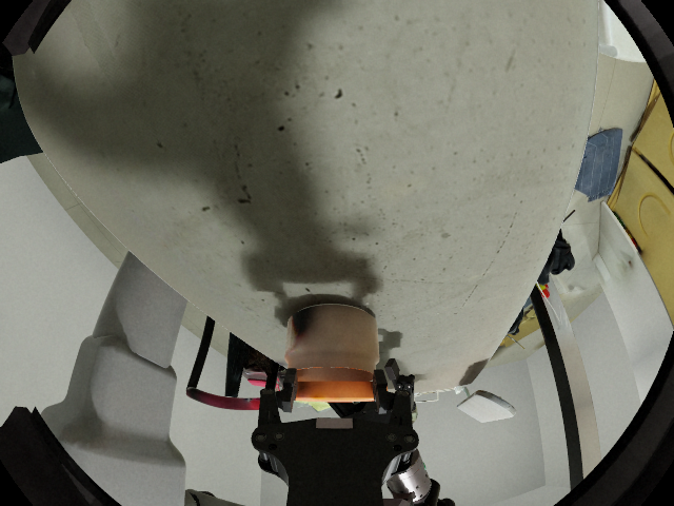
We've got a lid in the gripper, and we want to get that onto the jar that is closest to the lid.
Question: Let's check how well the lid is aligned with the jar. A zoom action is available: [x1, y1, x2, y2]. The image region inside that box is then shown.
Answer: [240, 290, 440, 490]
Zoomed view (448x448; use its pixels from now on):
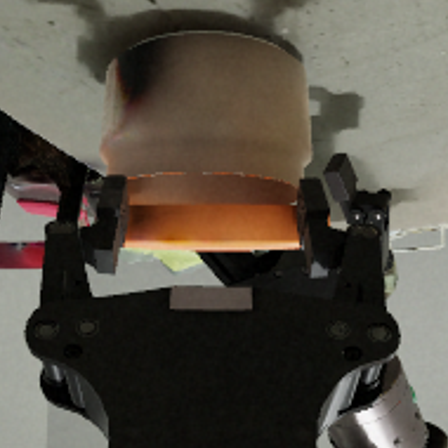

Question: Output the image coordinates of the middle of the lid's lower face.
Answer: (214, 214)

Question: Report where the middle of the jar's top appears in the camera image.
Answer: (205, 197)

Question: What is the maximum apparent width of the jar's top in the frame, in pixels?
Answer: 199 px

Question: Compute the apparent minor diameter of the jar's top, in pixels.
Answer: 44 px

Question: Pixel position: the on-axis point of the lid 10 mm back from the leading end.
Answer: (214, 238)

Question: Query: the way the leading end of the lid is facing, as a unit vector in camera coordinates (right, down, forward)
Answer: [0.00, -0.84, 0.54]

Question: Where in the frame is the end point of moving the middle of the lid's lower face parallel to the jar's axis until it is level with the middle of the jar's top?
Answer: (214, 190)

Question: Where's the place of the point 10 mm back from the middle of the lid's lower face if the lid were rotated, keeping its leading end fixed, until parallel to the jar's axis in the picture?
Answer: (214, 238)

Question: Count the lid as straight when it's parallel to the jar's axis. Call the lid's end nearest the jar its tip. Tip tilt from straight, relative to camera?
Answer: 7° toward the camera.

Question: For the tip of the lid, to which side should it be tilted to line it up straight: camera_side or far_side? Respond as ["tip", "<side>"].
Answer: ["tip", "far_side"]

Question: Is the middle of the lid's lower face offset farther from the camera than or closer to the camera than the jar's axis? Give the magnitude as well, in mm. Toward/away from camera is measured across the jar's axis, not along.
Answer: Hard to tell from this view: probably between 23 mm closer and 4 mm closer. A closer look or another angle would help.

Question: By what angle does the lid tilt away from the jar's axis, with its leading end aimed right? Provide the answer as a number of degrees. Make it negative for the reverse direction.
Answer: 0

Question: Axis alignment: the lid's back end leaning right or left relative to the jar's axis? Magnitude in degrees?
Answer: 0 degrees
